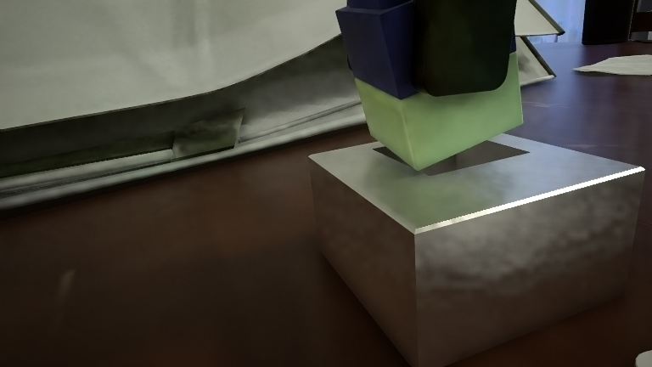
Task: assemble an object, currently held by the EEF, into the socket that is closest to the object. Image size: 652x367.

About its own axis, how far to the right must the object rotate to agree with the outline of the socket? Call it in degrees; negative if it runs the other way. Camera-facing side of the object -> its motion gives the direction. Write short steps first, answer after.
Across its bottom, its midline runs from [391, 151] to [486, 109]
Matched to the socket, that would run from [393, 153] to [483, 108]
So it's rolled about 5° to the left
=> 5
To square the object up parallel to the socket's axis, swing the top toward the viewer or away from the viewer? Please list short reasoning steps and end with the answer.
Bottom at [439, 130]
10 mm back along its center line: [433, 98]
If it were straight, that would be at [439, 95]
The difference has a component of 1.2 px toward the viewer
At about 0.58 px/mm, that's 1.2 / 0.58 = 2.1 mm
Its top leans asin(2.1 / 10) = 12° that way, so its bottom points away from the viewer
=> away
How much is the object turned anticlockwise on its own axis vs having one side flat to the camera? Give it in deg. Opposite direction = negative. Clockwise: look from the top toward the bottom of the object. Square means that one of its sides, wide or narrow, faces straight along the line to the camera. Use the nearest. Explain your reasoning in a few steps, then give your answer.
Across its bottom, its midline runs from [391, 151] to [486, 109]
Square to the camera, that would run from [386, 142] to [497, 117]
So it's rolled about 26° anticlockwise
=> 26
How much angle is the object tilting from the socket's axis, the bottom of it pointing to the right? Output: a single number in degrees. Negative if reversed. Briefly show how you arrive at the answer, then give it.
Bottom at [439, 130]
10 mm back along its center line: [433, 98]
If it were straight, that would be at [439, 95]
The difference has a component of 6.0 px to the left
At about 3.67 px/mm, that's 6.0 / 3.67 = 1.6 mm
Its top leans asin(1.6 / 10) = 9° that way, so its bottom points to the right
=> 9
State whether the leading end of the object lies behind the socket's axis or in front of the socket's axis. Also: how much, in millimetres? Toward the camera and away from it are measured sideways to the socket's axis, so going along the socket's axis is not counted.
1.0 mm in front
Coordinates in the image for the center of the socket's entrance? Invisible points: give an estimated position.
[445, 150]
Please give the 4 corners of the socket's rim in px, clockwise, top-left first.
[371, 148], [456, 131], [531, 152], [429, 176]
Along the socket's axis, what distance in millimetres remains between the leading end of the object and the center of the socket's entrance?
6.4 mm
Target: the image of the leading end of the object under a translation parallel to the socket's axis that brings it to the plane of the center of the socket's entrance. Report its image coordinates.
[439, 151]
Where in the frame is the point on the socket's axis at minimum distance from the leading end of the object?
[445, 129]
